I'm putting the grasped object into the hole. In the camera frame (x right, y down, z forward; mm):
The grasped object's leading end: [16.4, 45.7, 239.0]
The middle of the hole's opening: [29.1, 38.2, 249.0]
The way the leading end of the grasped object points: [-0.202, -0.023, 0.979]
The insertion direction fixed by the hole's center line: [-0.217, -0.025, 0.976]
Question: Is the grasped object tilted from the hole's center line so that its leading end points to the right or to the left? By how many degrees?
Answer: 0.9° right
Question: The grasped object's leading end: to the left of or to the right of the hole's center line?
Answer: Left
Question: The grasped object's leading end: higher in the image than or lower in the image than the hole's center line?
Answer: Lower
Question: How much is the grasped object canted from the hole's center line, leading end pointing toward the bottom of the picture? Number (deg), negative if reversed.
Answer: 0.1
